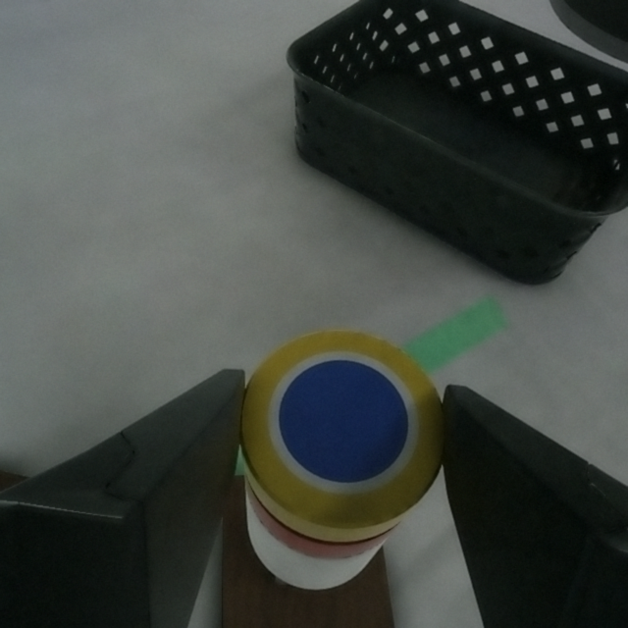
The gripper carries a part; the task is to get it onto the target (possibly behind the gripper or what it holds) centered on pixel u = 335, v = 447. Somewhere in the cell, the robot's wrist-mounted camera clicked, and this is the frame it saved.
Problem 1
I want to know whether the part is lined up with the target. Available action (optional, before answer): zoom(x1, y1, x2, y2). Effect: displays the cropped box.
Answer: zoom(190, 290, 490, 590)
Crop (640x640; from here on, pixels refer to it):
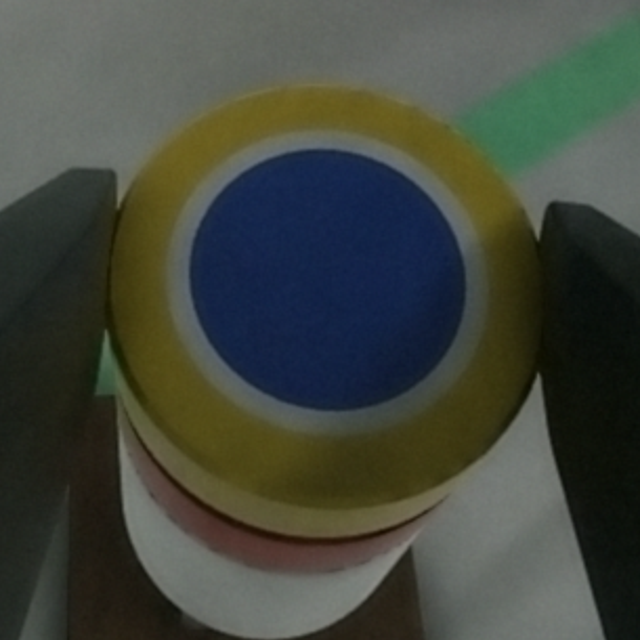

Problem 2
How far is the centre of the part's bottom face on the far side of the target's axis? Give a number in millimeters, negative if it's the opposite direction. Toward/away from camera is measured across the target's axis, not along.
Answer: -0.5

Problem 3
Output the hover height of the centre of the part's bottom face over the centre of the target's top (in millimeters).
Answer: 5.0

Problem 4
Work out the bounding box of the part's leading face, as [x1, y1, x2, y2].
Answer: [111, 143, 517, 538]

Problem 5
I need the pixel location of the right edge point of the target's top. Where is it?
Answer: [503, 400]

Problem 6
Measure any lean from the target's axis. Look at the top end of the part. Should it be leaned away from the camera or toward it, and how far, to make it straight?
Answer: Away from the camera, 2 degrees

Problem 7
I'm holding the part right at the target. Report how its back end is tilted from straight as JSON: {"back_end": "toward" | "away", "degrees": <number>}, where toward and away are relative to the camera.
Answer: {"back_end": "toward", "degrees": 2}

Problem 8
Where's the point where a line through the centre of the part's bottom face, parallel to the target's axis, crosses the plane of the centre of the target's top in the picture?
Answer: [309, 340]

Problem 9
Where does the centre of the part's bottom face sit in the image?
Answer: [314, 322]

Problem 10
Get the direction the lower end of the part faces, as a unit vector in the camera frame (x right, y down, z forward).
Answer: [-0.06, 0.54, 0.84]

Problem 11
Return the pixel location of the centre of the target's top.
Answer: [311, 336]

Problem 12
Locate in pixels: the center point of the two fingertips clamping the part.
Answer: [325, 243]

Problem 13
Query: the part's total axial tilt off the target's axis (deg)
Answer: 3
